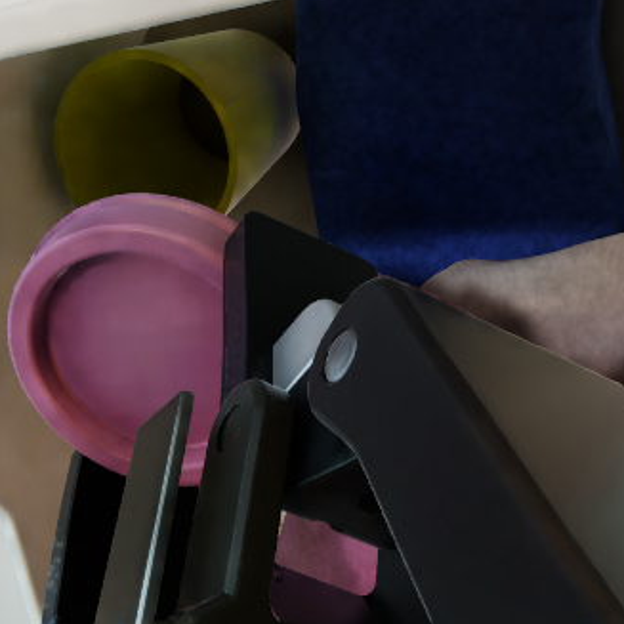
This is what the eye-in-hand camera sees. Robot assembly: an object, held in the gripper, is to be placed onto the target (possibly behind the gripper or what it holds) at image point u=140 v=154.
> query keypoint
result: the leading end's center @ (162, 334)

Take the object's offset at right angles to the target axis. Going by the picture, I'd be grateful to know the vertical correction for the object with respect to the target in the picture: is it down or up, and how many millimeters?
Up, 9.5 mm
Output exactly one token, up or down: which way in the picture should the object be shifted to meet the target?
up
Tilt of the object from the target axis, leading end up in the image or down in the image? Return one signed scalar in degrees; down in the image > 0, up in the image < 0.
-5
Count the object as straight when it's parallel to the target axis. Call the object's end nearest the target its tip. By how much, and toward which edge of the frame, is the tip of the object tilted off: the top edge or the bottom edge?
5° toward the top edge
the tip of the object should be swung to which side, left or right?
right
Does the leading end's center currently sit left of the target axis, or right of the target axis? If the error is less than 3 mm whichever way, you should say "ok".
right
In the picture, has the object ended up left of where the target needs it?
No
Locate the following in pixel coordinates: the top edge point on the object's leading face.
(163, 193)
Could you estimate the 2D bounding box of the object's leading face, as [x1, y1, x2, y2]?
[24, 192, 315, 458]
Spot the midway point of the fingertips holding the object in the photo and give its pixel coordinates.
(208, 355)
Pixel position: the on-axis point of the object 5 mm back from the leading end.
(152, 350)
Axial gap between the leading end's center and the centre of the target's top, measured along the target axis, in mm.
56.0 mm
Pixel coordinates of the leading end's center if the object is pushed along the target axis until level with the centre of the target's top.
(284, 224)
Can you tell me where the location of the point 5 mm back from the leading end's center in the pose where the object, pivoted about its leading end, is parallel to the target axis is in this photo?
(148, 347)
